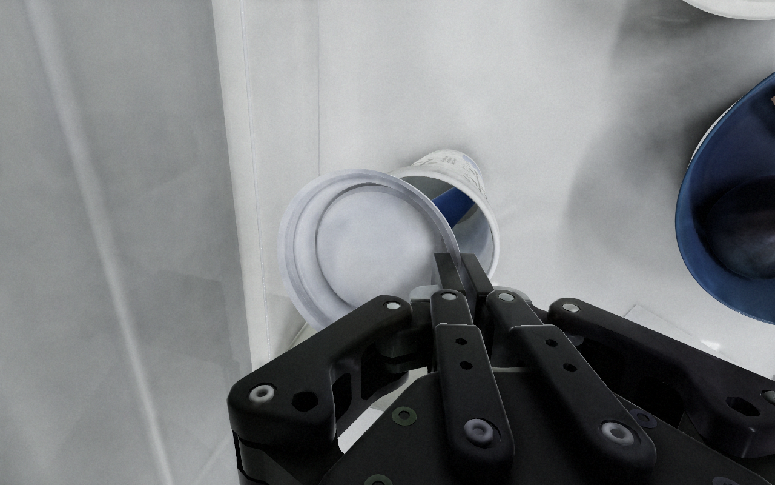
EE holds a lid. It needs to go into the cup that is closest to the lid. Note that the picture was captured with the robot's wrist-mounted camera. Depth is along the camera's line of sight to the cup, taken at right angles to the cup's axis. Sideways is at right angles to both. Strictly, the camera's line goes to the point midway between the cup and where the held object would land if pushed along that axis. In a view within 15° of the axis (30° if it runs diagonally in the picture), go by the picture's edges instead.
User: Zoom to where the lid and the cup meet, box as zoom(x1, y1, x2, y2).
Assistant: zoom(270, 40, 650, 420)
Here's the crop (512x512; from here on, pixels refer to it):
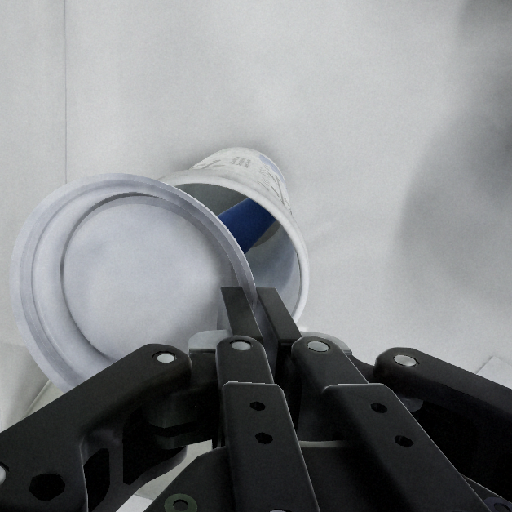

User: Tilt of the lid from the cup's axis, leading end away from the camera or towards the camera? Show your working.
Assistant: Leading end at [146, 289]
20 mm back along its center line: [124, 309]
If it were straight, that would be at [129, 316]
The difference has a component of 3.3 px towards the camera
At about 2.43 px/mm, that's 3.3 / 2.43 = 1.4 mm
Its back end leans asin(1.4 / 20) = 4° that way, so its leading end points away from the camera
So: Away

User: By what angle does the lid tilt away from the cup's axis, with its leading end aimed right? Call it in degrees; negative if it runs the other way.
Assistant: 7

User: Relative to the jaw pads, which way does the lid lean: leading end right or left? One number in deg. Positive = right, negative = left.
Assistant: 21

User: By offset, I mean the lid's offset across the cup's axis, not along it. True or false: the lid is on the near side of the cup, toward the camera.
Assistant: True

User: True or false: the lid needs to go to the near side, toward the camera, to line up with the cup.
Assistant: False
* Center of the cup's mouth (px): [201, 277]
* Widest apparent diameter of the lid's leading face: 198 px
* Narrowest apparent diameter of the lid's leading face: 172 px
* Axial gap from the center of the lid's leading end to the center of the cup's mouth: 36.7 mm
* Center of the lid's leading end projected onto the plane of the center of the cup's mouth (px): [169, 251]
